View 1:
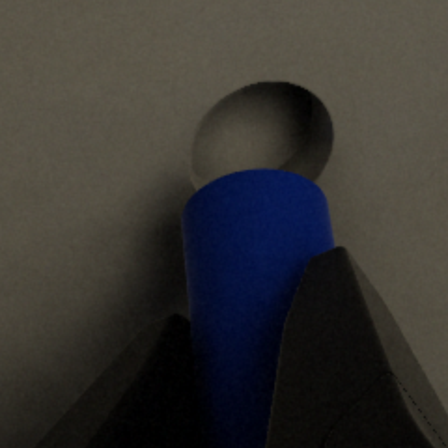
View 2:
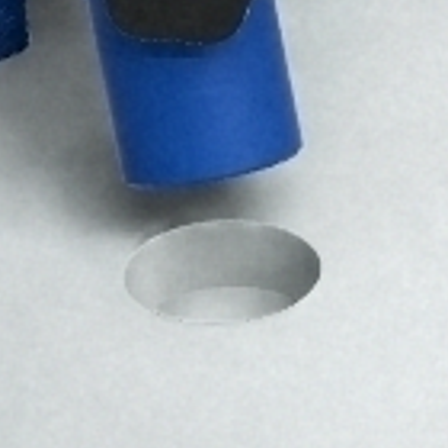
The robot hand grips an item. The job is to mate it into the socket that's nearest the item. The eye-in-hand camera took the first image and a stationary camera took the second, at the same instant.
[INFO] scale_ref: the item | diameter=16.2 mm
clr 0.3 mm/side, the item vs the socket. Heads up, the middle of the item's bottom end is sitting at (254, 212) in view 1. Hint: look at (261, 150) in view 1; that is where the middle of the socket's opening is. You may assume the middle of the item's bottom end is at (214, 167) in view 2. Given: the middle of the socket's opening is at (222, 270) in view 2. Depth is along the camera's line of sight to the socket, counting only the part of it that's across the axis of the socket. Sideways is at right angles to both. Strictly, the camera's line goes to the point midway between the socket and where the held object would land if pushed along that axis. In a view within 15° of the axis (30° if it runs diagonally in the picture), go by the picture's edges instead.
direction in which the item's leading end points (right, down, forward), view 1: [-0.12, -0.78, 0.62]
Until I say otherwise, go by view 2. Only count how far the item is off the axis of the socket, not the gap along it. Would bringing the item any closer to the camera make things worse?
No
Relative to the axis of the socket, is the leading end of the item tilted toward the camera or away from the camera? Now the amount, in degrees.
toward, 21°
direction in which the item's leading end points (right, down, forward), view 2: [0.18, 0.96, 0.20]
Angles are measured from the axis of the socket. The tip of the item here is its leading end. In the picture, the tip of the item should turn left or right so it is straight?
left
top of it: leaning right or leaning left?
left
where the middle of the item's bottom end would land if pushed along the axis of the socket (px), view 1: (233, 175)
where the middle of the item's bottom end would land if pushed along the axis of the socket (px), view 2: (218, 244)
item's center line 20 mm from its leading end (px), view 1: (274, 368)
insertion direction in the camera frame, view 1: [-0.34, -0.51, 0.79]
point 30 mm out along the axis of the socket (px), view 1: (358, 302)
